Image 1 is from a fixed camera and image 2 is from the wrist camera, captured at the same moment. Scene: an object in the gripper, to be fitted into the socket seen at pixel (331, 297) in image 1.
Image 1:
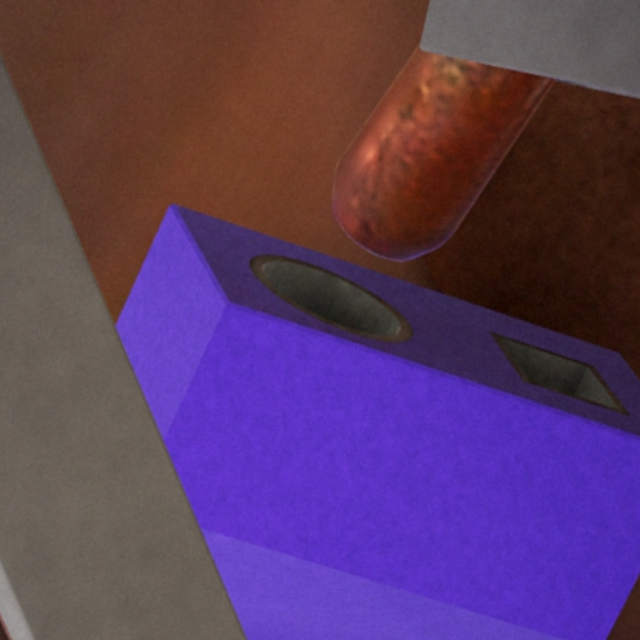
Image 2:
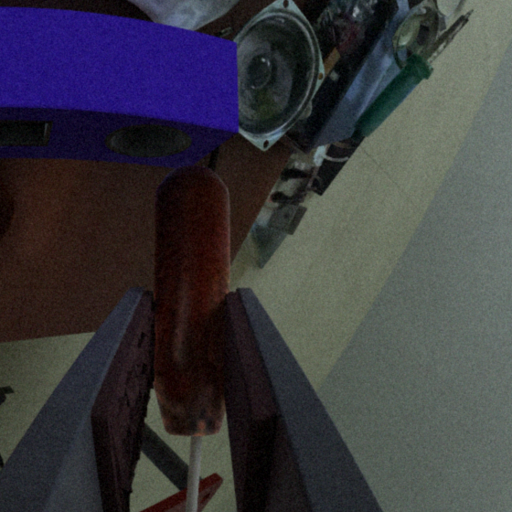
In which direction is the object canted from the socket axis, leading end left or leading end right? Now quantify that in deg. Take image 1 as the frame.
left, 9°
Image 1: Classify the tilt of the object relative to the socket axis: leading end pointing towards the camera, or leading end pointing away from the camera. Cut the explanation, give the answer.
away
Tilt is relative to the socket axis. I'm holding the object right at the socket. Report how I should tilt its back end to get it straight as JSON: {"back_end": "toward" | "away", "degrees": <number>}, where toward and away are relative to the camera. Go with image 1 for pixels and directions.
{"back_end": "away", "degrees": 7}
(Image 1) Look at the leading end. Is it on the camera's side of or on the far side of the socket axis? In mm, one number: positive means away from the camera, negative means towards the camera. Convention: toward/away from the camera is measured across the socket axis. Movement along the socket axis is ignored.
-19.0
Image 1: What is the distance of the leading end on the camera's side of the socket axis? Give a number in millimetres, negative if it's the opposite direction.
19.0
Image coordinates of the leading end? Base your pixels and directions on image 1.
(369, 235)
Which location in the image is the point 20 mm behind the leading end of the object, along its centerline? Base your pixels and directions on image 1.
(449, 120)
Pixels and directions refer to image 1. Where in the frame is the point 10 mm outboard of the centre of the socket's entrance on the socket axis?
(360, 235)
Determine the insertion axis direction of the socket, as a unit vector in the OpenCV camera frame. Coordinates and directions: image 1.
[-0.39, 0.86, 0.33]
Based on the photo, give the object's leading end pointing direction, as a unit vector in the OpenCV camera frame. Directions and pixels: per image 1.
[-0.49, 0.74, 0.45]
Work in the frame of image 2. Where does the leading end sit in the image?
(192, 175)
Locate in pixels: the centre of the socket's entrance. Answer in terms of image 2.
(148, 142)
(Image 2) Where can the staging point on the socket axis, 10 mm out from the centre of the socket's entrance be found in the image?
(147, 173)
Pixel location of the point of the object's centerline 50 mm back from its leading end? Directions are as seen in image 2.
(189, 374)
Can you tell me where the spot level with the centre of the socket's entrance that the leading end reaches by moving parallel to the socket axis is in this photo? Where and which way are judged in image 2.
(192, 121)
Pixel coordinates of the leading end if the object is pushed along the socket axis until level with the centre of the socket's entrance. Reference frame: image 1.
(322, 336)
